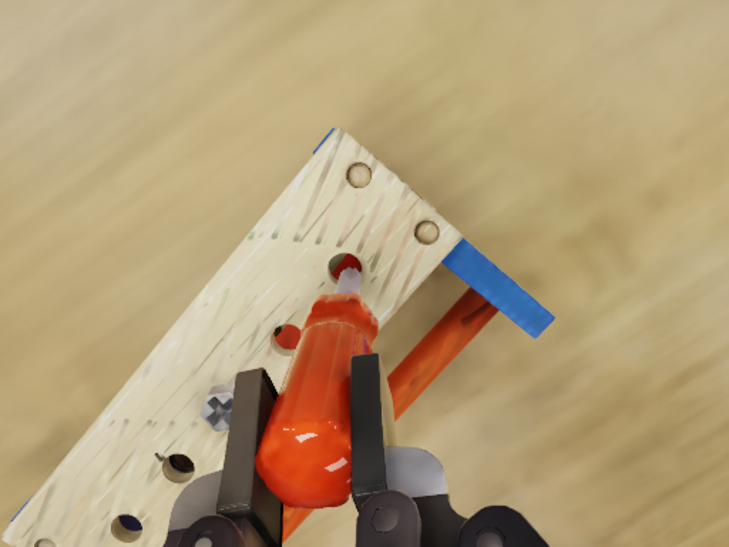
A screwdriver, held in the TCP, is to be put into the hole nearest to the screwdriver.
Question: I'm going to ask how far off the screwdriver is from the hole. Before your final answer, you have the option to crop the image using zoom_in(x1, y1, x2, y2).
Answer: zoom_in(270, 220, 420, 370)
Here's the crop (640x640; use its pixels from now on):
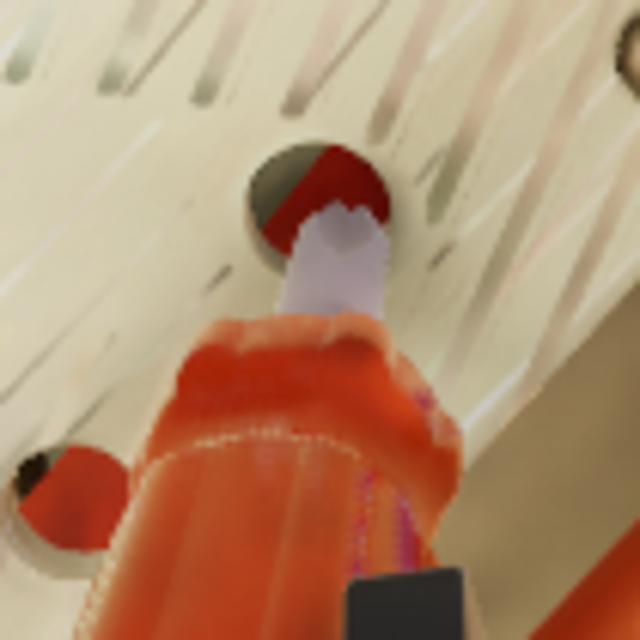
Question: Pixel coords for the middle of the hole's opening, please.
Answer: (317, 213)
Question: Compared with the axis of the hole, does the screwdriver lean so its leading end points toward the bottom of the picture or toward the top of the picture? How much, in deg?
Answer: 8° up
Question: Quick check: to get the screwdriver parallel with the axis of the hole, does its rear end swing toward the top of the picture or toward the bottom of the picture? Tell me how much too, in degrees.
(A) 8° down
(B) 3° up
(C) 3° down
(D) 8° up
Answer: D
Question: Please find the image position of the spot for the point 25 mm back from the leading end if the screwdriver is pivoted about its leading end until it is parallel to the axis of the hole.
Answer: (340, 275)
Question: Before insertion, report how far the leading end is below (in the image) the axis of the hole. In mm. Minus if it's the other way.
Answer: 0.5
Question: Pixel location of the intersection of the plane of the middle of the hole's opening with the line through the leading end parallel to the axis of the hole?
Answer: (348, 218)
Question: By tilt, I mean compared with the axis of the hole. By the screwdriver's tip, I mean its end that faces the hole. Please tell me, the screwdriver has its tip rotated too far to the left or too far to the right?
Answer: Too far to the right.
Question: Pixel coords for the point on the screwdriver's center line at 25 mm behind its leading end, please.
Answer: (329, 311)
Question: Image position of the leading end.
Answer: (347, 222)
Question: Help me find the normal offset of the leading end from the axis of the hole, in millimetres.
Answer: 3.1
